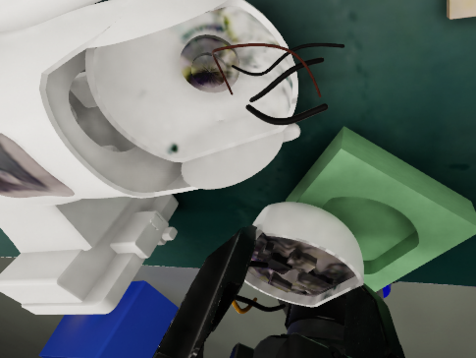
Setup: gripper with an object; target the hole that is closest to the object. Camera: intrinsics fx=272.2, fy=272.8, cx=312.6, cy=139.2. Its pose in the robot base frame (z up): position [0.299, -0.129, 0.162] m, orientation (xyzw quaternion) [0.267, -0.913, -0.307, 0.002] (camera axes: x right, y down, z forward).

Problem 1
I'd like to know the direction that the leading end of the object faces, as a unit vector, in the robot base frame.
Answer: [-0.01, -0.09, -1.00]
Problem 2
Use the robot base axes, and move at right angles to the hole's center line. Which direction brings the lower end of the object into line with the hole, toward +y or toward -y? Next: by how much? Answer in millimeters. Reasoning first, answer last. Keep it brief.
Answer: Move to the right ≈ 33.6 mm, along [-0.89, -0.45, 0.00]
Move away from the viewer ≈ 8.2 mm, along [-0.45, 0.89, 0.00]
y: 33.6 × -0.45 + 8.2 × 0.89 = -7.8 mm
=> -y, 7.8 mm
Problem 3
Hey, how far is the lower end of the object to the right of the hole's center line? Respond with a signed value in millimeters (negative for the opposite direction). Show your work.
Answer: Leading end at (303, 231), hole at (354, 240)
Gap along the axis ≈ 5.9 mm
Pushed straight in, it lands at (305, 224)
Its miss has a component of 50.6 px to the left
Scale that way ≈ 1.5 px/mm
Offset = 50.6 / 1.5 = 33.7 mm
=> -33.7
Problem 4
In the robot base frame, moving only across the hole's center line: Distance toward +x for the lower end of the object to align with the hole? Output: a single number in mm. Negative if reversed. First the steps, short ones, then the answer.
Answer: Move to the right ≈ 33.6 mm, along [-0.89, -0.45, 0.00]
Move away from the viewer ≈ 8.2 mm, along [-0.45, 0.89, 0.00]
x: 33.6 × -0.89 + 8.2 × -0.45 = -33.6 mm
=> -33.6
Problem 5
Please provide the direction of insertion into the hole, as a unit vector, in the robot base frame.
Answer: [0.00, 0.00, -1.00]
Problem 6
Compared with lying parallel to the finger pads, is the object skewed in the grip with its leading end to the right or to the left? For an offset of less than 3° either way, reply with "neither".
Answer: neither
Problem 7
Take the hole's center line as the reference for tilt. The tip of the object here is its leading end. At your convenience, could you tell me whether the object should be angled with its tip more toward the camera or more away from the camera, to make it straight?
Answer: Away
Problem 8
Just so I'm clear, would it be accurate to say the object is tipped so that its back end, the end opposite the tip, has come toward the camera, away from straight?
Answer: No
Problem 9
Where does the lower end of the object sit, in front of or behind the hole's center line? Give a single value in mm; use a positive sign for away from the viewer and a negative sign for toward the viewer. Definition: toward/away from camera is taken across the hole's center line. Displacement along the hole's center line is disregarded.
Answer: -8.2
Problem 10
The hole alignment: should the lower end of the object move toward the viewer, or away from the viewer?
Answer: Away
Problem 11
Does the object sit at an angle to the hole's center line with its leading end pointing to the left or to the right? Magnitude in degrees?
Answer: Right, 3°
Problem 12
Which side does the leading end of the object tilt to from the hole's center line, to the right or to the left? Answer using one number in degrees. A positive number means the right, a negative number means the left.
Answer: 3
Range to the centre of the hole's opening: 19.7 cm
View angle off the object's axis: 59°
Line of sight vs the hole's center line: 54°
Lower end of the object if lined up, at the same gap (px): (354, 247)
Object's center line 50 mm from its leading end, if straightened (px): (285, 315)
